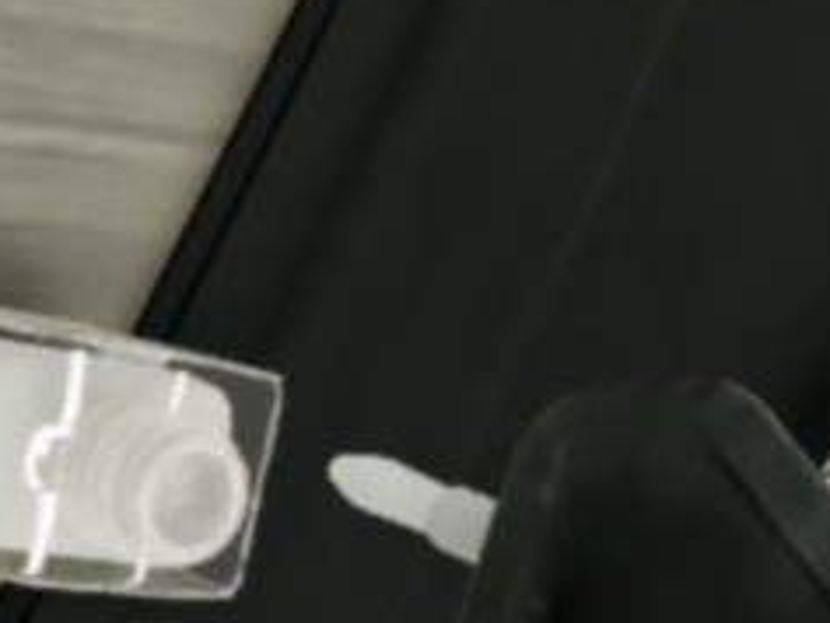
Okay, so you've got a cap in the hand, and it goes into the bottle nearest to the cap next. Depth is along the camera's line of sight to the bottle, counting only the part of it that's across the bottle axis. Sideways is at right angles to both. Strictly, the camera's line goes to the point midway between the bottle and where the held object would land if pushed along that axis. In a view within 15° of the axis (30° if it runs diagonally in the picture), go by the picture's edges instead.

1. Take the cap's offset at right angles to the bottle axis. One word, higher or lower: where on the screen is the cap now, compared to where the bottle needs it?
higher

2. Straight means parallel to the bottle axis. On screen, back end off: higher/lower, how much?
Lower, 3.4°

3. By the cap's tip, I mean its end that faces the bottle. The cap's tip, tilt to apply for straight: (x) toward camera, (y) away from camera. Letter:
y
